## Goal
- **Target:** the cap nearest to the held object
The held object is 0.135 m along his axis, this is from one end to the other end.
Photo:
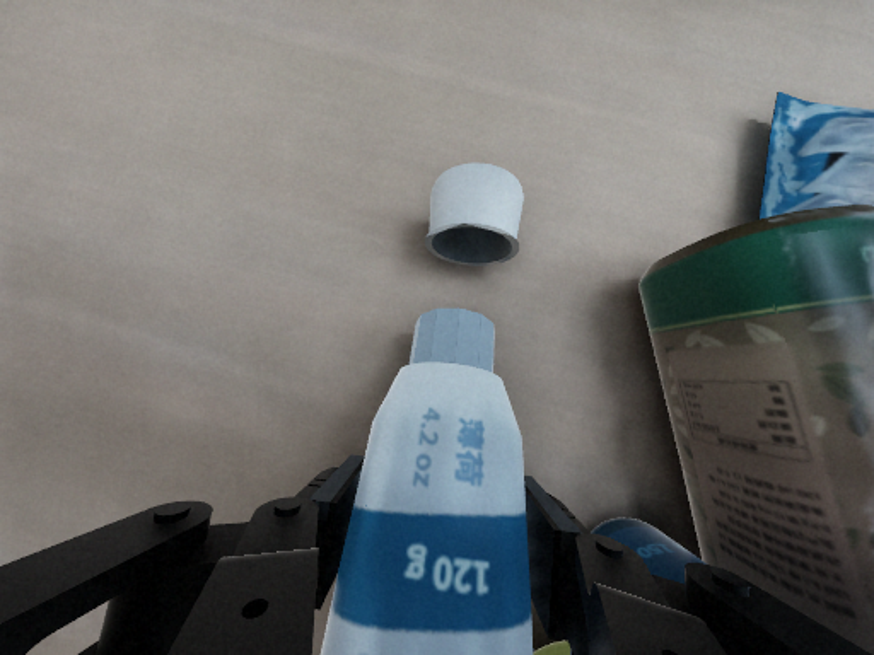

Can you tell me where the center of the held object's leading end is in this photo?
(455, 327)

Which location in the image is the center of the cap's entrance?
(471, 247)

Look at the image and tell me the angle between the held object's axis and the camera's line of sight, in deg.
62

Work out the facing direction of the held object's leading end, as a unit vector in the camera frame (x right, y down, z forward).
[0.11, -0.88, 0.46]

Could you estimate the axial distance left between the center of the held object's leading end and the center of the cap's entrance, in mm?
35

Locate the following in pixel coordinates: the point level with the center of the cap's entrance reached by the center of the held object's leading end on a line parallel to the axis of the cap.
(463, 249)

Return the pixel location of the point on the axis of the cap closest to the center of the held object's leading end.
(462, 327)

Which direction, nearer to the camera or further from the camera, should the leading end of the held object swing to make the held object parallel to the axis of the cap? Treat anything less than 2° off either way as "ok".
nearer

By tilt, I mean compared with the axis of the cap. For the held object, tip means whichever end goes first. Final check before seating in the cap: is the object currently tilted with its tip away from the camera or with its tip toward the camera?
It is tilted with its tip 19° away from the camera.

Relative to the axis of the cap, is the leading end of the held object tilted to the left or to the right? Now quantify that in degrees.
1° left

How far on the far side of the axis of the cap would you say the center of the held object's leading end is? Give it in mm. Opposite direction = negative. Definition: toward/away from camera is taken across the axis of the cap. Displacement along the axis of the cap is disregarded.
2

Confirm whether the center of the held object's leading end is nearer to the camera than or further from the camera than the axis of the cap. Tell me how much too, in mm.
2 mm further
